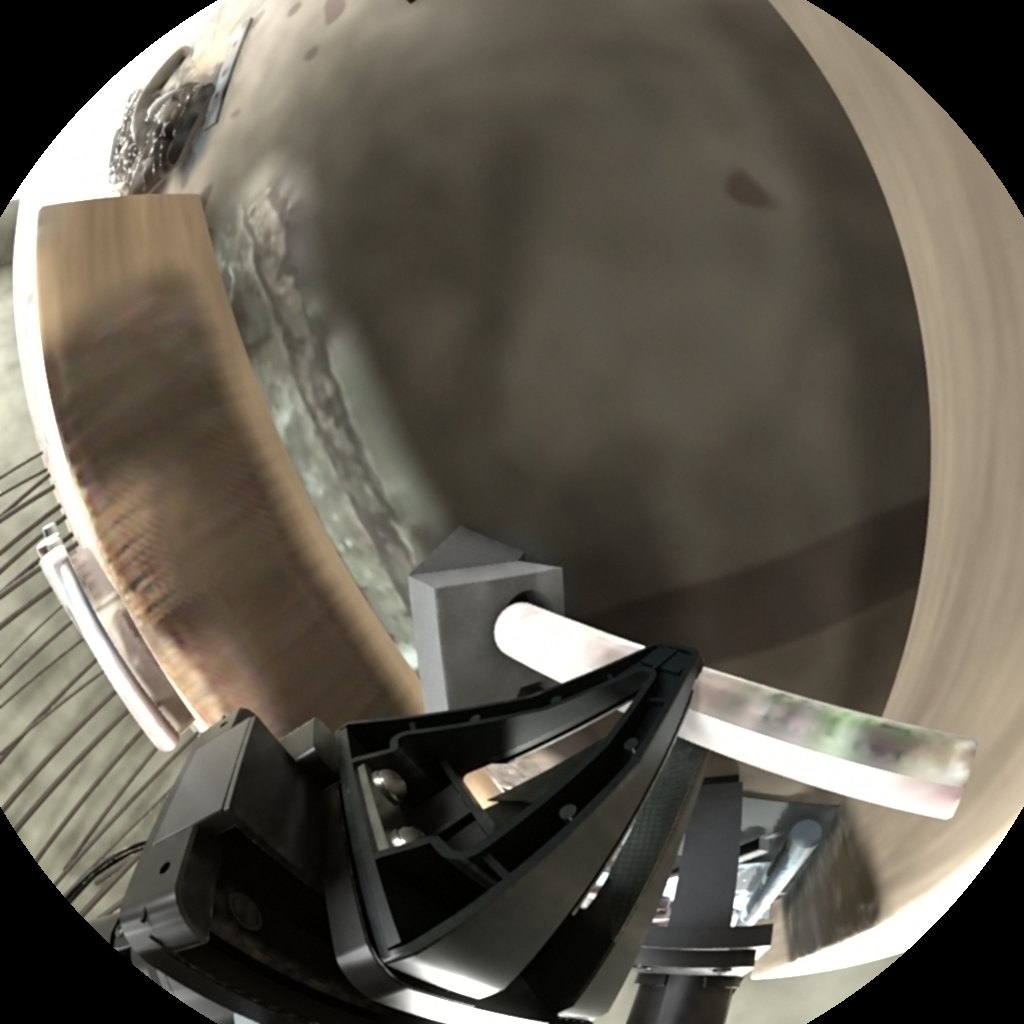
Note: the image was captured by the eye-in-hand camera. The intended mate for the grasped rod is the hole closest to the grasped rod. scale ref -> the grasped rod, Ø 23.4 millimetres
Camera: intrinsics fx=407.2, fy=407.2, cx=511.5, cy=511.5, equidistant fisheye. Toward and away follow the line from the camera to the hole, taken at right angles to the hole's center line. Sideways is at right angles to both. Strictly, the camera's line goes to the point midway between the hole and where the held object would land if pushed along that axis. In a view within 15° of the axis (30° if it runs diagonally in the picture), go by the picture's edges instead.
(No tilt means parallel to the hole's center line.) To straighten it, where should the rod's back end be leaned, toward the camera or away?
It should be leaned away from the camera.

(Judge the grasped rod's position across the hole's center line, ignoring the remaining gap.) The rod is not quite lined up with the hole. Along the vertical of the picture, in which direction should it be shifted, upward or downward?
Upward

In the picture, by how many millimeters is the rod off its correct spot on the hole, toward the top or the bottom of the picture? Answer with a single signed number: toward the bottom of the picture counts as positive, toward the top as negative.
+6 mm

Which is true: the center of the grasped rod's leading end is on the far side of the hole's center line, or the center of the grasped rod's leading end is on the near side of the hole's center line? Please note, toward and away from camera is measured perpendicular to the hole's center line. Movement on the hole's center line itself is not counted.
near side

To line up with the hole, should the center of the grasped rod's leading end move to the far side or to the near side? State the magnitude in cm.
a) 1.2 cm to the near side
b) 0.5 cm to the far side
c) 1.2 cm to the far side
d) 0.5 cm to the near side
b

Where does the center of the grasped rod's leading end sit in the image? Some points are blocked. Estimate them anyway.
(519, 629)

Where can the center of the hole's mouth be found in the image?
(529, 619)

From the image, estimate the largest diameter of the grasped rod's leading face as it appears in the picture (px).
55

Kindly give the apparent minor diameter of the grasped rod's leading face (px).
49

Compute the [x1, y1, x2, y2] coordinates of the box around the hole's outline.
[502, 589, 554, 648]

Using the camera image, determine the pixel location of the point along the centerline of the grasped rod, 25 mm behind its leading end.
(548, 643)

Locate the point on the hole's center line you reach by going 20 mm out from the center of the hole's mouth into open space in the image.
(556, 629)

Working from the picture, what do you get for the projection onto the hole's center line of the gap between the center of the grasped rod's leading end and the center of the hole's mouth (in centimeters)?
0.3

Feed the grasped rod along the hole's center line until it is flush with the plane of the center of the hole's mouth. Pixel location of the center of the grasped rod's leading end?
(516, 628)
